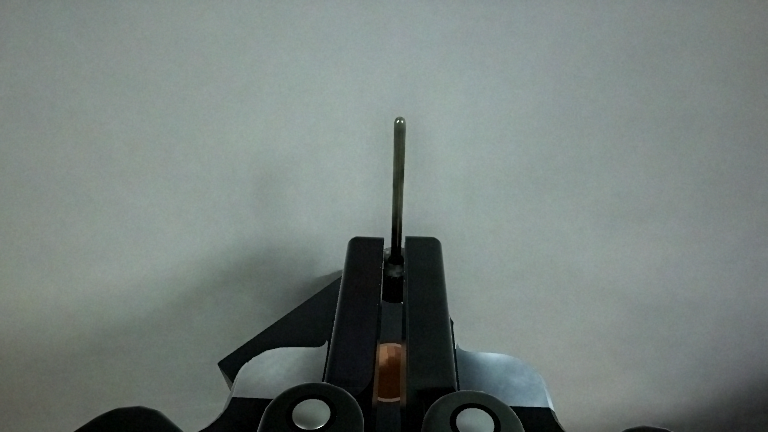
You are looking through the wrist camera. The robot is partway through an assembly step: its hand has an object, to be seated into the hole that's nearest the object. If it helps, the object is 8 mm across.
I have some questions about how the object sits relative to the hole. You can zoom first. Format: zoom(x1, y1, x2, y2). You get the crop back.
zoom(260, 82, 610, 432)
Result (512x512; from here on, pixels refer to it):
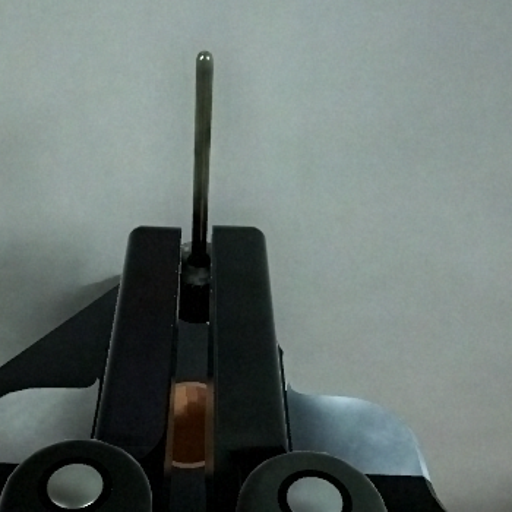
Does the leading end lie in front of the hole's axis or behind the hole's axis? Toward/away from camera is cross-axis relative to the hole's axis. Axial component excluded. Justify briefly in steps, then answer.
Leading end at x=197, y=302, hole at x=189, y=423
Gap along the axis ≈ 16.7 mm
Pushed straight in, it lands at x=201, y=373
Its miss has a component of 48.4 px away from the viewer
Scale that way ≈ 6.12 px/mm
Offset = 48.4 / 6.12 = 7.9 mm
Answer: behind
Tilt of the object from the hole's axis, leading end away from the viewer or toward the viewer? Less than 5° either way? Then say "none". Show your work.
If it were straight, the object would be seen about 38° from end-on
It's seen about 40° from end-on
Its back end leans 40 - 38 = 2° away from the viewer, so its leading end points toward the viewer
Answer: none
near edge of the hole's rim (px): x=191, y=463
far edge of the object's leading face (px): x=195, y=279
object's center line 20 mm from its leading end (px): x=200, y=190
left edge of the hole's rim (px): x=145, y=426
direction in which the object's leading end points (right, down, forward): [-0.01, 0.73, 0.68]
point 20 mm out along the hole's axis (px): x=181, y=337
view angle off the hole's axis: 30°
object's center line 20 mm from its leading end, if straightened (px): x=190, y=194
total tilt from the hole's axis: 4°
